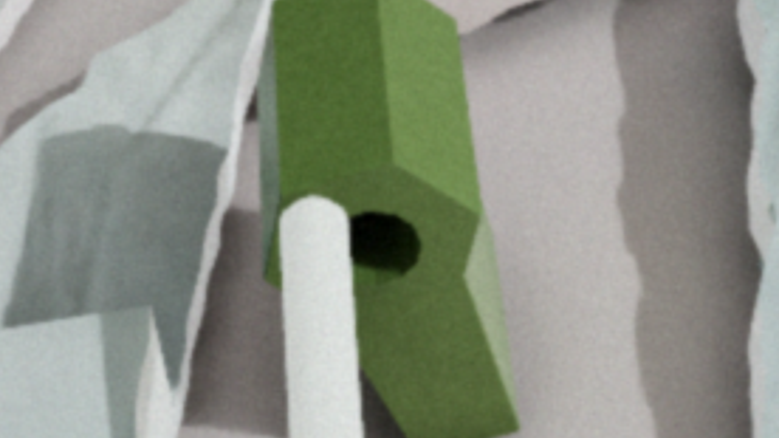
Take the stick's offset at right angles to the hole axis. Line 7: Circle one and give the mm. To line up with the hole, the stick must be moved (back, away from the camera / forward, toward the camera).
Back, away from the camera, 11.6 mm
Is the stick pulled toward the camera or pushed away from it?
pulled
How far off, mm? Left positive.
5.9 mm
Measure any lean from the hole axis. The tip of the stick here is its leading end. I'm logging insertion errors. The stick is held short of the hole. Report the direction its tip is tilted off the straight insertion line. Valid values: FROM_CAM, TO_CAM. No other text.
TO_CAM
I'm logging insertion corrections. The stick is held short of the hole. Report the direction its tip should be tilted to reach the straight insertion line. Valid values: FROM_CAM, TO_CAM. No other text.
FROM_CAM
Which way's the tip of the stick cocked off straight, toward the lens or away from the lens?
Toward
